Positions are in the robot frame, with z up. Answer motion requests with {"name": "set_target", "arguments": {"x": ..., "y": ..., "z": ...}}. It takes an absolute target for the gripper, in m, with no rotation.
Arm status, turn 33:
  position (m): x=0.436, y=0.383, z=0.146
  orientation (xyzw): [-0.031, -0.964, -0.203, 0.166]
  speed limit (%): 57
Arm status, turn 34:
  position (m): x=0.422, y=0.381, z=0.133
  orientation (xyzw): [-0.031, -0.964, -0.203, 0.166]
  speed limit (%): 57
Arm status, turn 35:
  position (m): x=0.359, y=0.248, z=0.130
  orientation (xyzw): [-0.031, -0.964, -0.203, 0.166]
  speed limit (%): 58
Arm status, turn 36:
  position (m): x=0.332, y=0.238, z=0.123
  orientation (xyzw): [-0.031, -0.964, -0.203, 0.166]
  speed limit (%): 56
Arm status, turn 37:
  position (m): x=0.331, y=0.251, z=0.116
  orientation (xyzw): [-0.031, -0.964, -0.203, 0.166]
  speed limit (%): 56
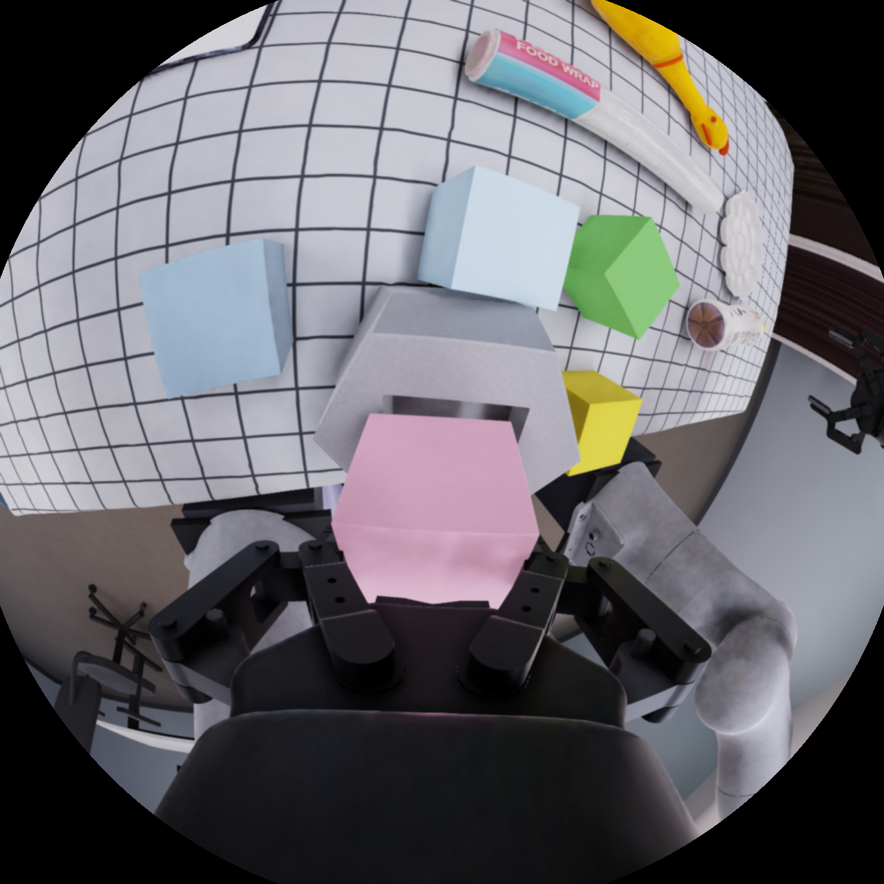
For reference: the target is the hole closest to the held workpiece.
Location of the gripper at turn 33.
x=0.436, y=0.383, z=0.146
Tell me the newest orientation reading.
[-0.031, -0.964, -0.203, 0.166]
